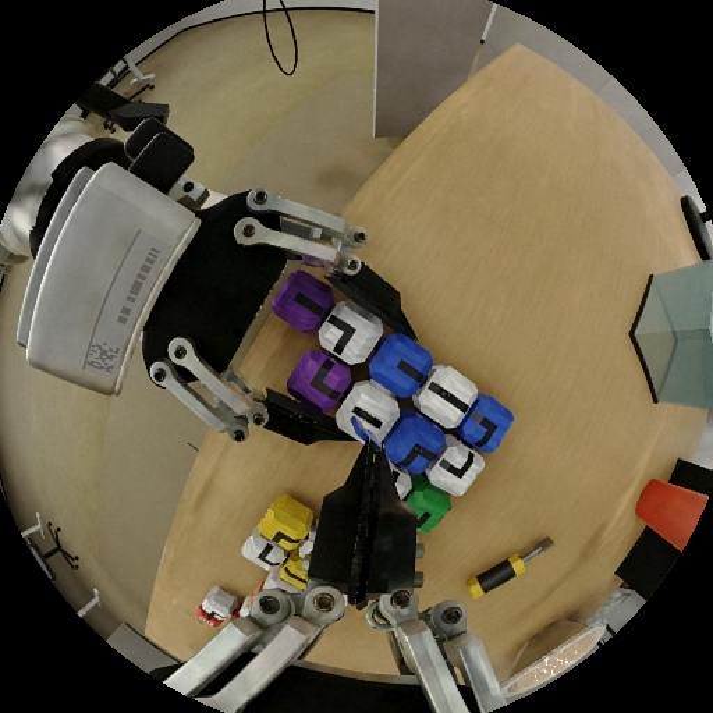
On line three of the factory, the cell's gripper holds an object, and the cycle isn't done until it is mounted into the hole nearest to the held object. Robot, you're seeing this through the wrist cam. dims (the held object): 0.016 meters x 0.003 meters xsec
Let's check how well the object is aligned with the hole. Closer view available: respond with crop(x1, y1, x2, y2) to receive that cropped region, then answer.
crop(290, 350, 430, 490)
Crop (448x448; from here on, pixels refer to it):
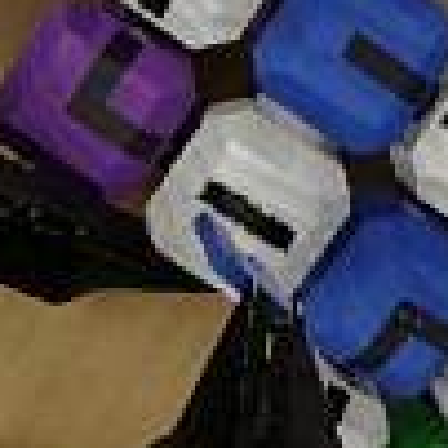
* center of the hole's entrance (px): (248, 216)
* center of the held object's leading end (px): (229, 242)
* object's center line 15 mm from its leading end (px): (247, 277)
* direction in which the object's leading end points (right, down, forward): [-0.15, -0.08, 0.99]
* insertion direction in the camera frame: [0.03, 0.00, 1.00]
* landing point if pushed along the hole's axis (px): (229, 237)
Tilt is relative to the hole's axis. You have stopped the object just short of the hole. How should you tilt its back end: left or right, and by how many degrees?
Left, 10°
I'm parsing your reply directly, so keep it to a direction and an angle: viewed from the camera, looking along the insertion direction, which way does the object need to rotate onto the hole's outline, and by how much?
counterclockwise 13°
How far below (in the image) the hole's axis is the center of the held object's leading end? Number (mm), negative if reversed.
3.5
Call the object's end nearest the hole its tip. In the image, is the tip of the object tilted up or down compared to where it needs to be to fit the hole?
up
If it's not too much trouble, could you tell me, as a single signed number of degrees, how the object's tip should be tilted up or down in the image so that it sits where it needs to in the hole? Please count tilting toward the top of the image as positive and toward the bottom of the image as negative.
-4°
